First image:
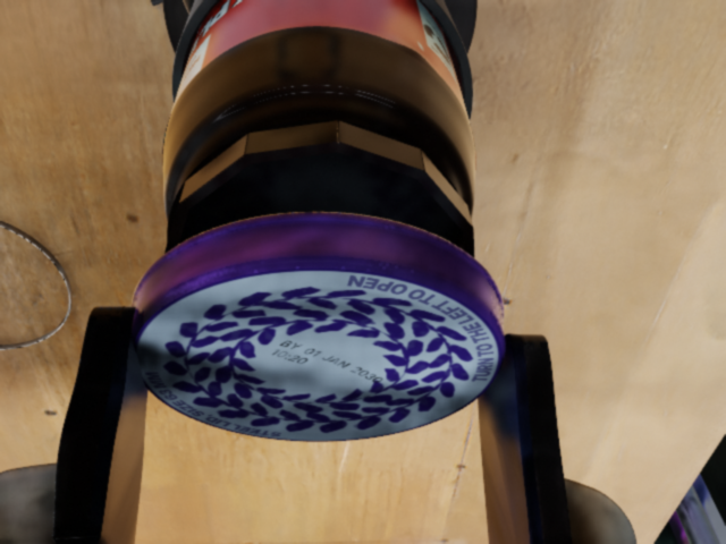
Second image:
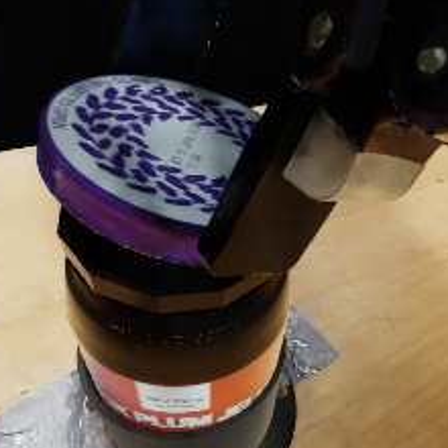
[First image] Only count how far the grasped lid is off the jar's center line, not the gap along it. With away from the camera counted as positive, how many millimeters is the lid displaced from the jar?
3.0 mm

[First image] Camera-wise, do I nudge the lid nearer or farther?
nearer

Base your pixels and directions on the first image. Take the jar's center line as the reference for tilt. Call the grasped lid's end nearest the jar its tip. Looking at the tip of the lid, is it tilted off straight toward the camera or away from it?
Toward

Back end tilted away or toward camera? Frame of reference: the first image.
away

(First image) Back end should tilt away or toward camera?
toward
